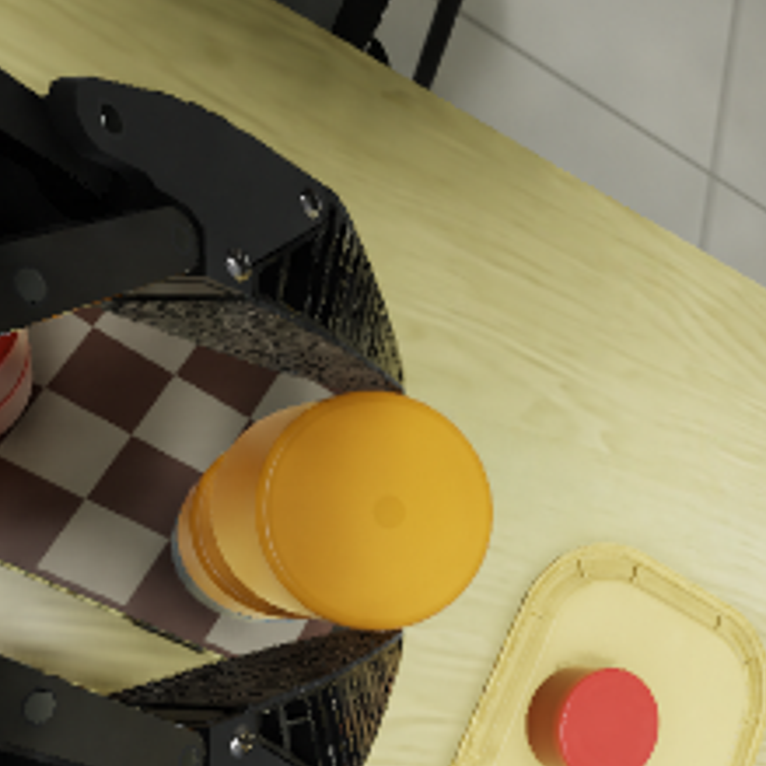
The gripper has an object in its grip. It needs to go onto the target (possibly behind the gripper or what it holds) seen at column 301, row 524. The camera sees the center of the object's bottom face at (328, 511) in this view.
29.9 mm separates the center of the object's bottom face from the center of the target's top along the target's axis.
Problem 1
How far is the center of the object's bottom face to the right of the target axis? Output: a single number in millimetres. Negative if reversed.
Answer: 0
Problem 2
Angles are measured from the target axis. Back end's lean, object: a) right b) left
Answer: a
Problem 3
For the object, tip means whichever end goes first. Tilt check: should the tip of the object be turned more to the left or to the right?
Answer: right
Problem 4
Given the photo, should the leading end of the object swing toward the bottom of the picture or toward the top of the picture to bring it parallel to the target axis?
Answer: down
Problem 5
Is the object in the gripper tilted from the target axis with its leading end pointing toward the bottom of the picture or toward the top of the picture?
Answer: up
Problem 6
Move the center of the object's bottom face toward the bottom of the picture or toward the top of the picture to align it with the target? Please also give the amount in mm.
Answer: 0 mm
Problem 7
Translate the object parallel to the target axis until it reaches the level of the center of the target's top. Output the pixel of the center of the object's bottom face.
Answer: (301, 523)
